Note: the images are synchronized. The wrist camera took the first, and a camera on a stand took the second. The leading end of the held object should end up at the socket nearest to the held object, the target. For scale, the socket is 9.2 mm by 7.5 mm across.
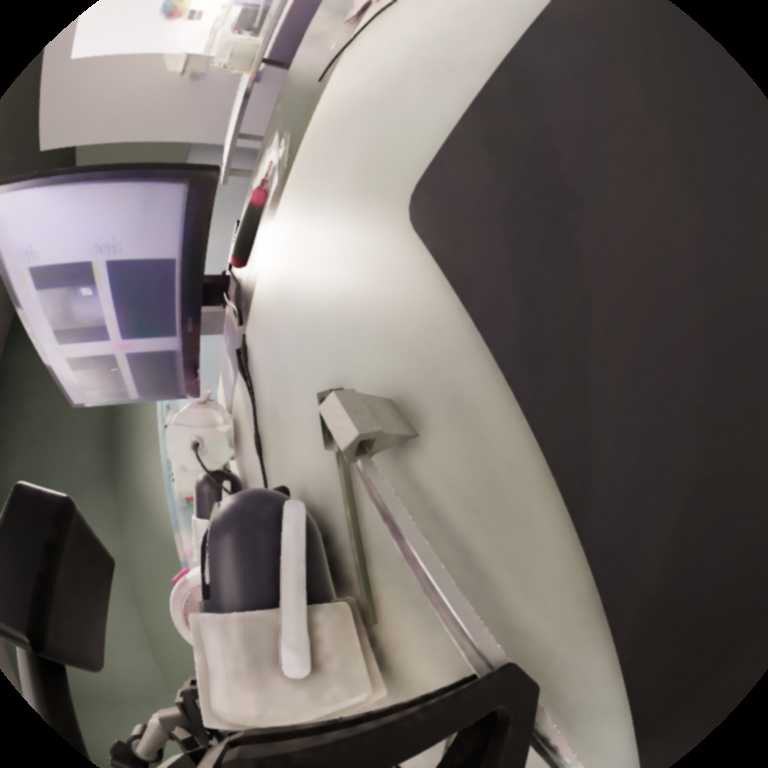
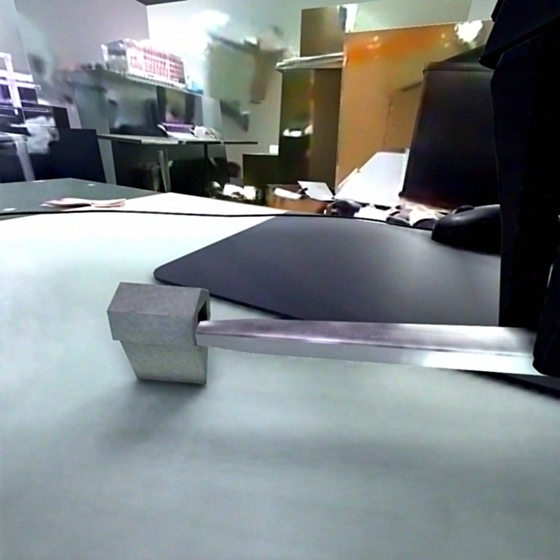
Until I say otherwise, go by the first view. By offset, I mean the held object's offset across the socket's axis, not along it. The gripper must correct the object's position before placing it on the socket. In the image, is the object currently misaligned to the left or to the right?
To the left
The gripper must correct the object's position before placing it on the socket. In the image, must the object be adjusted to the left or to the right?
To the right
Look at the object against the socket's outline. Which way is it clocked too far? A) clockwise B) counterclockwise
B
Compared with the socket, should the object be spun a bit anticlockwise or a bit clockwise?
clockwise
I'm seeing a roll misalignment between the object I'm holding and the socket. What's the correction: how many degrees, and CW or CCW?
5° CW
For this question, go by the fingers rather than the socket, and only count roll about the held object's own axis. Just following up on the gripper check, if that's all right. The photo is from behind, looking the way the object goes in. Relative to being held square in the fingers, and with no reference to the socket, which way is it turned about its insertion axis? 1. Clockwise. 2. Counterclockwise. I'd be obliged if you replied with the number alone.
2
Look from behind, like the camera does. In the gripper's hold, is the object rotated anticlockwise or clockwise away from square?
It's rotated anticlockwise by 7 degrees.
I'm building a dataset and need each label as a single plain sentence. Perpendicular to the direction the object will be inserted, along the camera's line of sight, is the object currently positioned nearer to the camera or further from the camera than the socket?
It is positioned further from the camera.
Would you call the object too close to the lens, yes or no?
No
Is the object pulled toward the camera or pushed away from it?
pushed
